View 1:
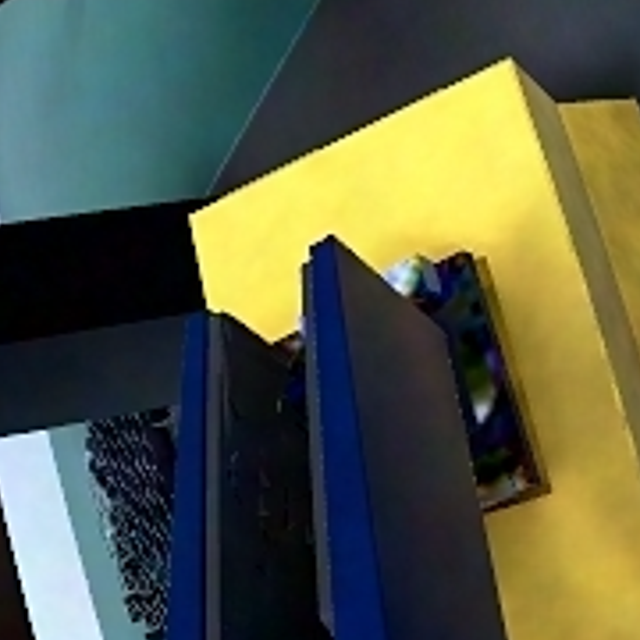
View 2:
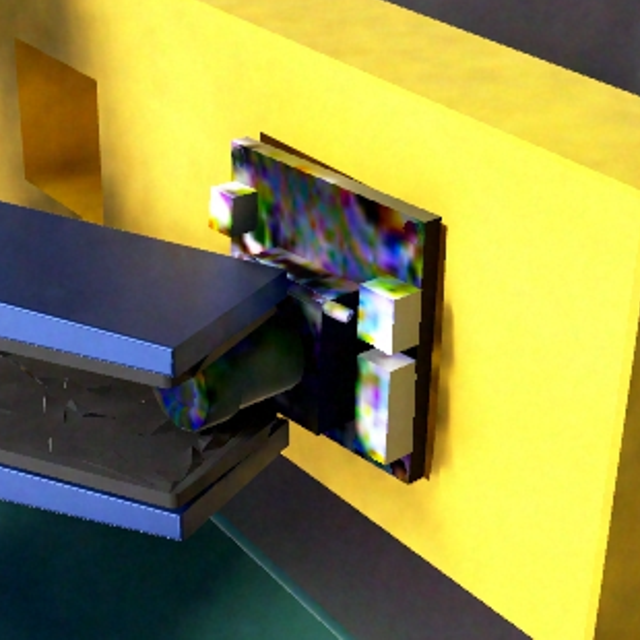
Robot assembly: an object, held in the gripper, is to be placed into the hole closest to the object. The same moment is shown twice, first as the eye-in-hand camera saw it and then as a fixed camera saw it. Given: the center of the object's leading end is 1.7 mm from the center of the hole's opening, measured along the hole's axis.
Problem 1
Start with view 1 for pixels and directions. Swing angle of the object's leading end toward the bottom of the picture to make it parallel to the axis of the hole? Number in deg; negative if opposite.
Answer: -1
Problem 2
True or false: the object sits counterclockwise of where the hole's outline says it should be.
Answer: True.
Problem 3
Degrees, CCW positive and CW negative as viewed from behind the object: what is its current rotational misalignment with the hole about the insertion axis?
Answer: 2°
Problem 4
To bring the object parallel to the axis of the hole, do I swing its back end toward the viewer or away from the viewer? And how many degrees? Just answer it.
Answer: toward, 3°
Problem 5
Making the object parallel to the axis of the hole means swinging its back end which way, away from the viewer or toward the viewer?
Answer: toward
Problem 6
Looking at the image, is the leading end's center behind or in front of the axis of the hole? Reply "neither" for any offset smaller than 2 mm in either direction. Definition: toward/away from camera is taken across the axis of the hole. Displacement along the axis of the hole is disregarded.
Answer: neither
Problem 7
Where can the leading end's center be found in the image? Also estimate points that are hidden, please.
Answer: [402, 410]
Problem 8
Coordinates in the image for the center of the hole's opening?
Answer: [409, 409]
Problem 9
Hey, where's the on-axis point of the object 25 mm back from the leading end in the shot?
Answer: [311, 390]
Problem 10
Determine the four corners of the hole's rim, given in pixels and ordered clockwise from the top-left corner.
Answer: [284, 336], [484, 252], [553, 493], [336, 558]
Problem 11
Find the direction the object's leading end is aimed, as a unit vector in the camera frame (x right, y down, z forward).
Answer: [0.55, 0.17, 0.82]
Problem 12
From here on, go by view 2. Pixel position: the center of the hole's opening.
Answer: [344, 303]
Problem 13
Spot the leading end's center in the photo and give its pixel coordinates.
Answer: [333, 303]
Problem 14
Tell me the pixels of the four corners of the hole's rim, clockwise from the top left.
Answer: [259, 130], [449, 226], [431, 482], [258, 365]
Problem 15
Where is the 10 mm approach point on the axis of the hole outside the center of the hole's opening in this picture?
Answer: [286, 324]
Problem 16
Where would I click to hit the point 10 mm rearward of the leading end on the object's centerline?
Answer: [278, 323]
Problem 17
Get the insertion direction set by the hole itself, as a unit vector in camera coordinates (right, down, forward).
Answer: [0.74, -0.27, 0.62]
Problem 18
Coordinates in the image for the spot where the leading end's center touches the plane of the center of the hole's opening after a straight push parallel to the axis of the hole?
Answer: [343, 299]
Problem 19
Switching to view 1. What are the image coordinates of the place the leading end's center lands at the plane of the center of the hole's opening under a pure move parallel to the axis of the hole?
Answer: [407, 411]
